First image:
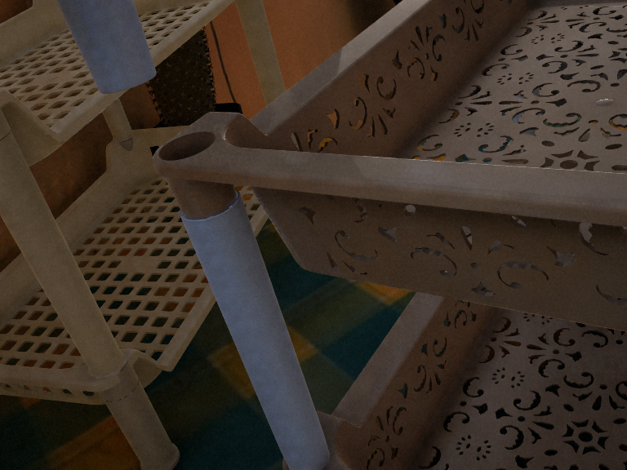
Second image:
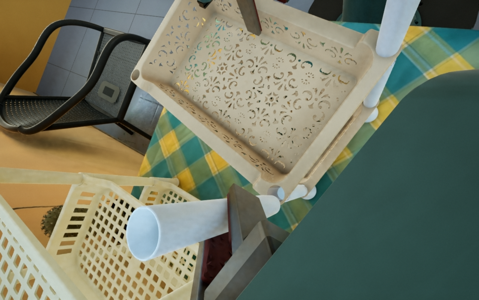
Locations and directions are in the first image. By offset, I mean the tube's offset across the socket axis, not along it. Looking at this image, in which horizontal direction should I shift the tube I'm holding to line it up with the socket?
To the right.

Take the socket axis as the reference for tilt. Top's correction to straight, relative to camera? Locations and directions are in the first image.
5° toward the camera.

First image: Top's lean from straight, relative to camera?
5° away from the camera.

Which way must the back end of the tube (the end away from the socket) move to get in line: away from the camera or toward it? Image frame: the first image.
Toward it
